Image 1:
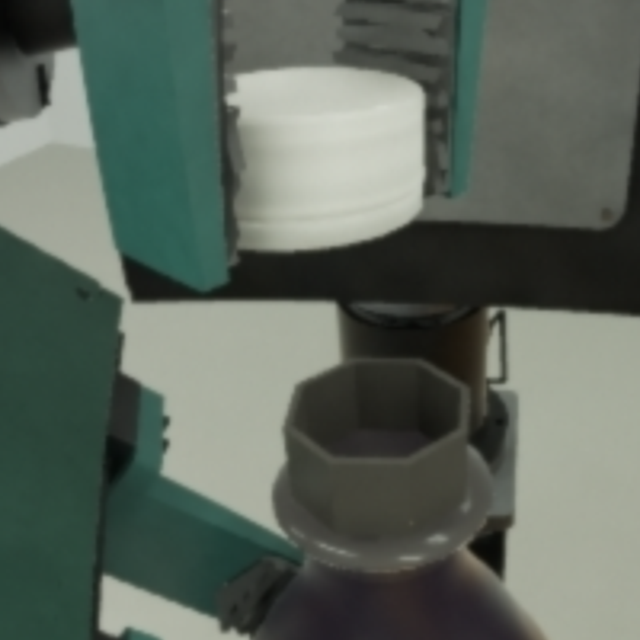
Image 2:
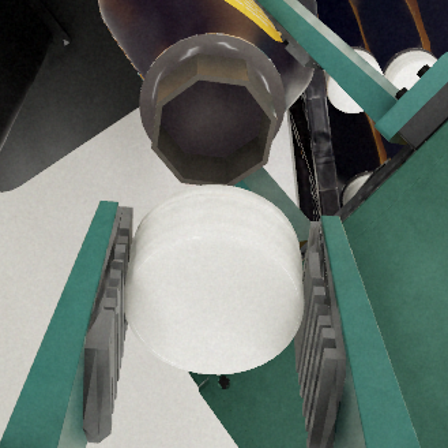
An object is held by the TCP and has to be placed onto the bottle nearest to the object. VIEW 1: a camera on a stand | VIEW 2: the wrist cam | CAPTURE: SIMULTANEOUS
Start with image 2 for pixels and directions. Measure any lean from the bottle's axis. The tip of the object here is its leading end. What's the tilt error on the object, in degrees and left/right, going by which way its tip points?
4° right
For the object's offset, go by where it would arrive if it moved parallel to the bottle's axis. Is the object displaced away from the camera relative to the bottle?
Yes
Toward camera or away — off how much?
14.7 mm away from the camera.
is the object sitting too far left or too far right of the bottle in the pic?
too far left
